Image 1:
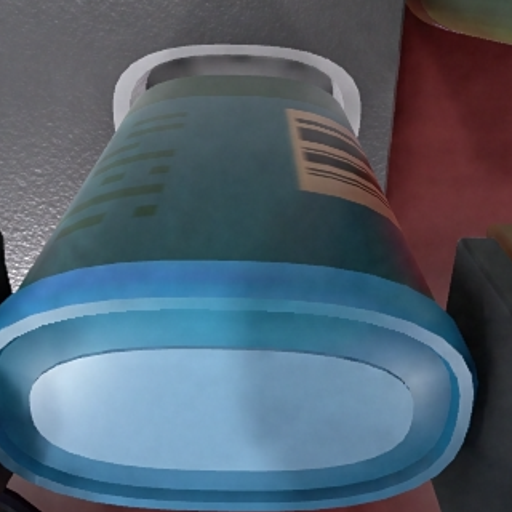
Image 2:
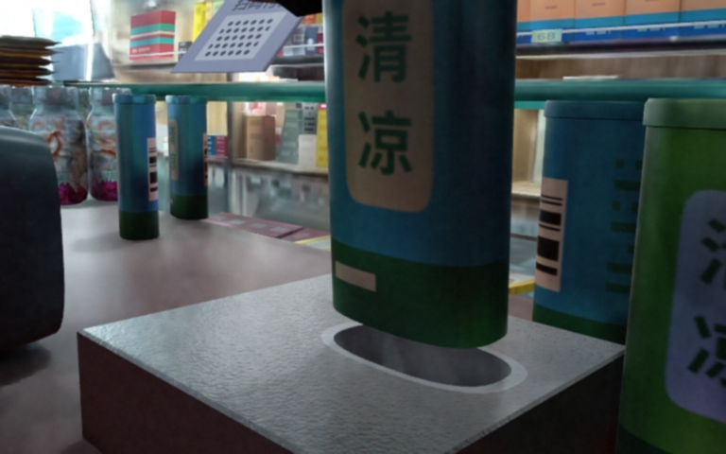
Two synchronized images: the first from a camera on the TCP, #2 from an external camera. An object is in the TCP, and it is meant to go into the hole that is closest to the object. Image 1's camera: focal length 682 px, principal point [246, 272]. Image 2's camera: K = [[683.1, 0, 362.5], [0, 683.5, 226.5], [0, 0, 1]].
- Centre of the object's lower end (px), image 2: [415, 315]
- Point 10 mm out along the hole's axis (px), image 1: [235, 126]
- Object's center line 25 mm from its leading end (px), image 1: [234, 183]
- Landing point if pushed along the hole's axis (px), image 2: [413, 354]
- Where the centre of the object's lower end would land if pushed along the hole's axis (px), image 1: [238, 125]
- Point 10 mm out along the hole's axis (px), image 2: [419, 304]
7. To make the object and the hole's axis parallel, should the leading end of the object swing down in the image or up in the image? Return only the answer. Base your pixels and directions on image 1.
Down
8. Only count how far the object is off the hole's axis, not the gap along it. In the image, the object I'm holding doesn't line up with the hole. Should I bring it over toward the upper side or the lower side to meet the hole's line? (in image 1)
upper
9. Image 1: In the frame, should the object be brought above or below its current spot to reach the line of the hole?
Above
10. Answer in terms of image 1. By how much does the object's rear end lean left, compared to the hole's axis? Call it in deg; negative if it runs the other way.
-1
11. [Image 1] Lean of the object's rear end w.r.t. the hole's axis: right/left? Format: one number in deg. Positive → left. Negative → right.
-1
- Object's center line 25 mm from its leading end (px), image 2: [414, 193]
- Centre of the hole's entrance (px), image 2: [417, 351]
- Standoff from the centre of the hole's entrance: 8.3 mm
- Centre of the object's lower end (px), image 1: [237, 134]
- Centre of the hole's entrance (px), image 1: [236, 116]
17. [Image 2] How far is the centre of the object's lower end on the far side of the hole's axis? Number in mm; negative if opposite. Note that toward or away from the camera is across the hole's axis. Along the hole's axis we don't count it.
-1.6
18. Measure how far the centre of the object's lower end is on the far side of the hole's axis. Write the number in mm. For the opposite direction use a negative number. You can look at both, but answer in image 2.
-1.6
